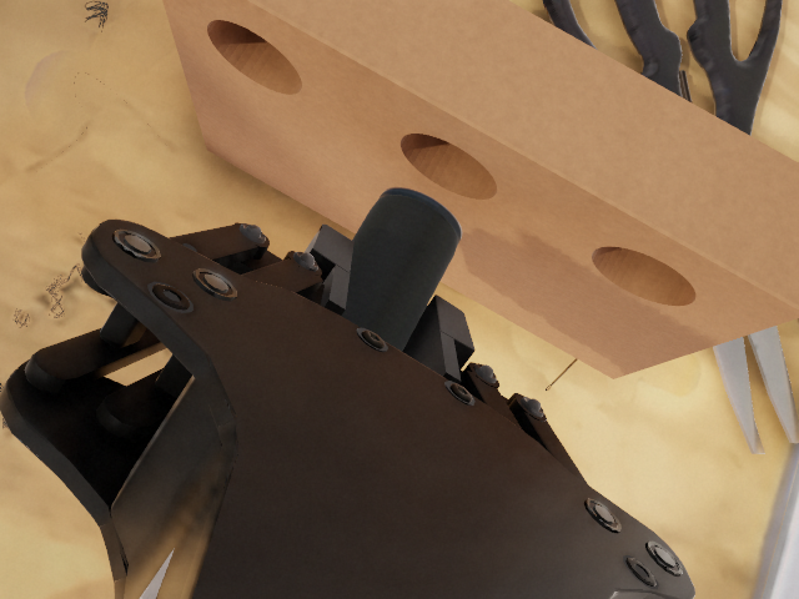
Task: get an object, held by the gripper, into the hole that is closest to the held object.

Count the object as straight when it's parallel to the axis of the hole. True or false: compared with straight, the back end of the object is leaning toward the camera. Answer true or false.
true
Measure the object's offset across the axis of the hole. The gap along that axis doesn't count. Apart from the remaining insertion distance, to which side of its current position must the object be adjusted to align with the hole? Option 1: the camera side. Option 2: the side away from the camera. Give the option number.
1
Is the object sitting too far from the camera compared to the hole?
Yes
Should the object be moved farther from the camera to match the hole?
No
